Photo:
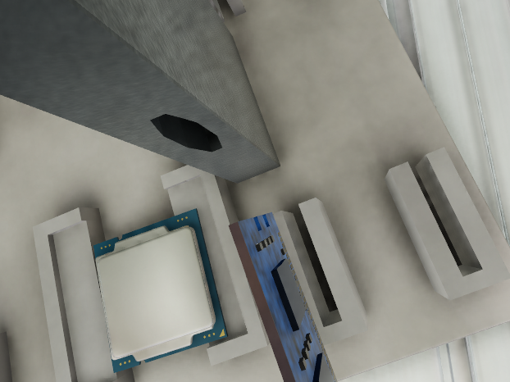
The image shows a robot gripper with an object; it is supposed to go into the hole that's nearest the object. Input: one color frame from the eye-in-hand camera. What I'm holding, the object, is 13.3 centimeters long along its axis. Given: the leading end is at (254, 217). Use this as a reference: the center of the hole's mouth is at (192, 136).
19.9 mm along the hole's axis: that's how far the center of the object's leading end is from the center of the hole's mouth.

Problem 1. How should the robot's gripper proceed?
Swing the object's back end 2 degrees to the left and 4 degrees toward the viewer, pivoting on its leading end. Shift the object 6 mm to the left and 12 mm away from the viewer. Then push it straight in.
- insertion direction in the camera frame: [-0.32, -0.87, 0.36]
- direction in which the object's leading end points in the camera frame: [-0.36, -0.89, 0.29]
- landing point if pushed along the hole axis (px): (217, 107)
